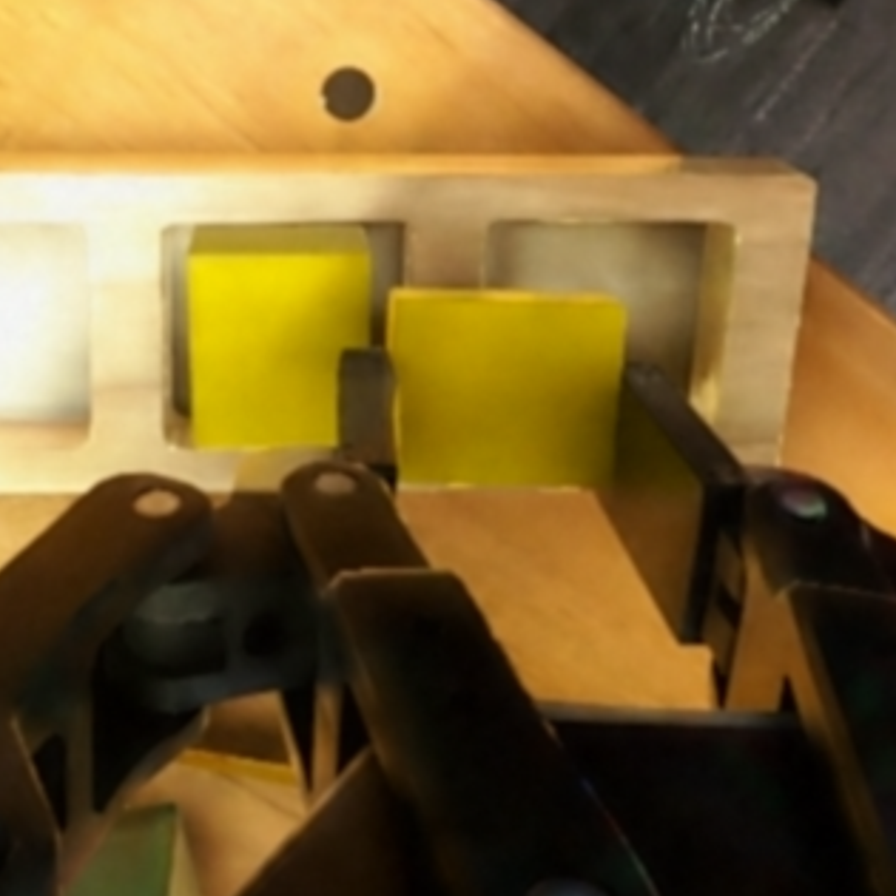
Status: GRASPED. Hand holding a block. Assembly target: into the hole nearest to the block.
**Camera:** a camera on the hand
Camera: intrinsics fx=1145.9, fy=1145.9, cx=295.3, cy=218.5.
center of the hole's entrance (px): (602, 336)
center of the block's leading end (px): (492, 378)
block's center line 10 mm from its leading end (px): (504, 394)
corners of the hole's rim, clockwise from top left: (485, 218), (737, 220), (712, 448), (472, 447)
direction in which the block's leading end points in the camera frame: [0.00, -0.08, 1.00]
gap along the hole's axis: 14.4 mm
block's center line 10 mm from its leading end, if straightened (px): (506, 405)
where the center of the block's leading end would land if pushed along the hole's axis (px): (475, 344)

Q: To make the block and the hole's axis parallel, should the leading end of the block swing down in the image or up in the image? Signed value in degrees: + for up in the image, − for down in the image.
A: 10

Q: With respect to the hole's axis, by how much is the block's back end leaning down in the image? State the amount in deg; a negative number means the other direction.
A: -10

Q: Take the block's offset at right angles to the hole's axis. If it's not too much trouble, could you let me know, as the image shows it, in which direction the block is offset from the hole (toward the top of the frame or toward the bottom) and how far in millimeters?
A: Toward the bottom of the frame, 1.1 mm

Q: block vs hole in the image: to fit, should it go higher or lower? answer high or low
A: high
